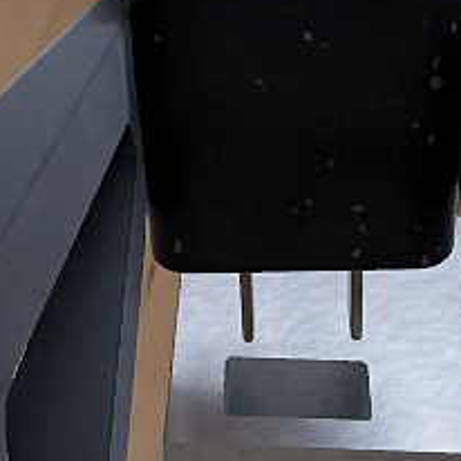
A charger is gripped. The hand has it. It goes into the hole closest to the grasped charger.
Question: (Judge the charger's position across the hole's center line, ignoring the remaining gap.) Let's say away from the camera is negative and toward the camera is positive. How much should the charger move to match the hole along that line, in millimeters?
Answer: -0.7 mm

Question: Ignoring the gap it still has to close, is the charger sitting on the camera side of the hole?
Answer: Yes

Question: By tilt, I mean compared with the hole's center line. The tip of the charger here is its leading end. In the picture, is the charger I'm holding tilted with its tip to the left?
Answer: No

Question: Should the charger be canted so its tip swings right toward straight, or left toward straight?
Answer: Left

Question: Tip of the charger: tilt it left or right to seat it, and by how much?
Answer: Left by 3°
